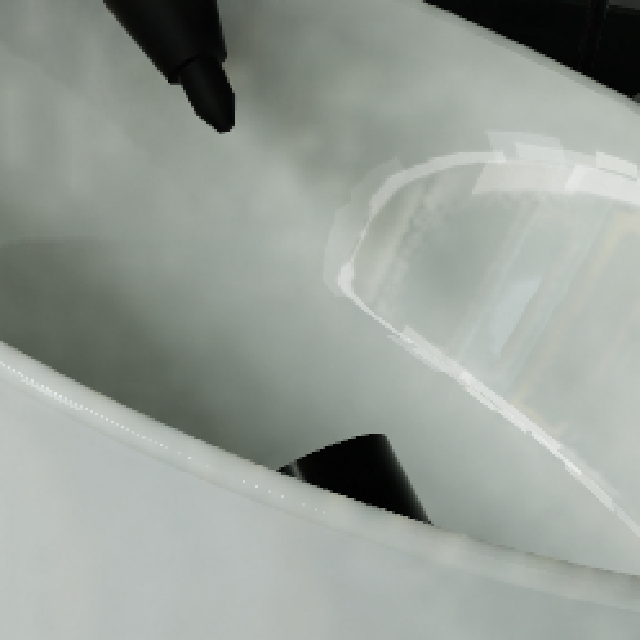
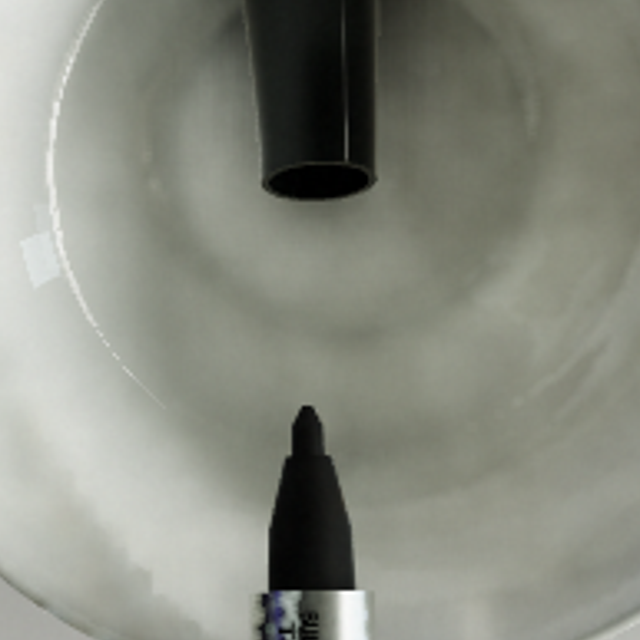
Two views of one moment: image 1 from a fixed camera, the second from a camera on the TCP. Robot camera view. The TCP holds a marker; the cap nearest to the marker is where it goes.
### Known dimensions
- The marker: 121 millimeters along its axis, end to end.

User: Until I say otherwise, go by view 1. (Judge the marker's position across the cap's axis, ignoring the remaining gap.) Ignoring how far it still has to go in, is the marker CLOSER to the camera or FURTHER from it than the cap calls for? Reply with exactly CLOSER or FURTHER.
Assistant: CLOSER

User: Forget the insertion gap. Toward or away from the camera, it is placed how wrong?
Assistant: Too much toward the camera

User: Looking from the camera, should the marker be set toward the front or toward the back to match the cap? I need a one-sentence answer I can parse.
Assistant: It should be set toward the back.

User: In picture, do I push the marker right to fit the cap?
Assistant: No

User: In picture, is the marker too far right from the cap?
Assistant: Yes

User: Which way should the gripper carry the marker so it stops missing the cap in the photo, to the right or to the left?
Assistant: It should carry it to the left.
